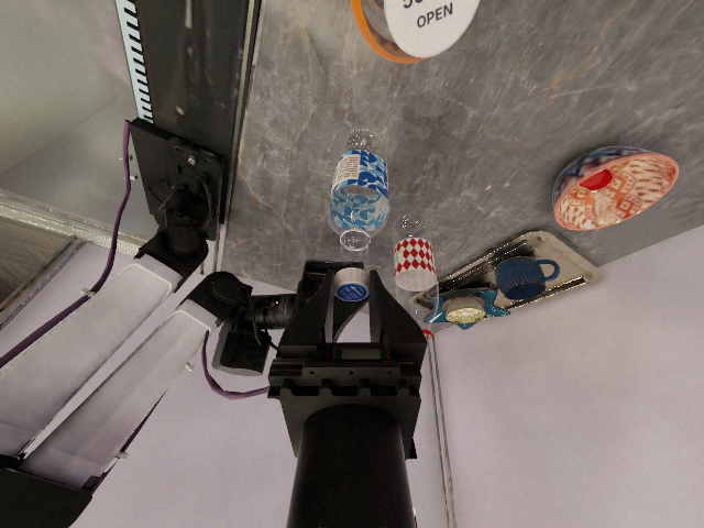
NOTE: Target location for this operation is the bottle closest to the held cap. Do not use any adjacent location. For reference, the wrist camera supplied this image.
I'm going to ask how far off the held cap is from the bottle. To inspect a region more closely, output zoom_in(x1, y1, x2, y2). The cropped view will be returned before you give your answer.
zoom_in(280, 210, 400, 330)
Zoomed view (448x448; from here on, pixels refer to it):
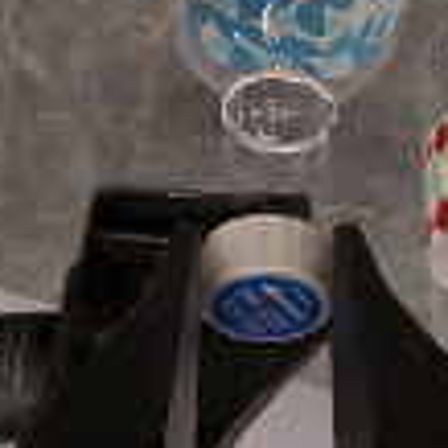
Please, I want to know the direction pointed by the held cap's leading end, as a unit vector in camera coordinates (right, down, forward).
[0.00, -0.76, 0.64]
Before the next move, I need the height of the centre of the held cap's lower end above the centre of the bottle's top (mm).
28.3 mm
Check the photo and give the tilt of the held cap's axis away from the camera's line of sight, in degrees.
53°
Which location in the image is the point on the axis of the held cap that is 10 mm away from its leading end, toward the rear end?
[266, 291]
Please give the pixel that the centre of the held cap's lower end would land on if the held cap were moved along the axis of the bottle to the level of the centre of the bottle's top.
[275, 161]
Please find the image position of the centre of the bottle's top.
[274, 161]
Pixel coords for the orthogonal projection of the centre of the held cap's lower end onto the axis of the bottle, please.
[266, 255]
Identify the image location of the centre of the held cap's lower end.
[267, 255]
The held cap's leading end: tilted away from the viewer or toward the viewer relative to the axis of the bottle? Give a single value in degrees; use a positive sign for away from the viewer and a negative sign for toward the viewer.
4
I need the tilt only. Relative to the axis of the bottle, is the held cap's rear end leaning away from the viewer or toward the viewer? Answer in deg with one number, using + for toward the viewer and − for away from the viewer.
4
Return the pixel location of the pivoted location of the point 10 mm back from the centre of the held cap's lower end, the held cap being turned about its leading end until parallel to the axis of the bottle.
[263, 292]
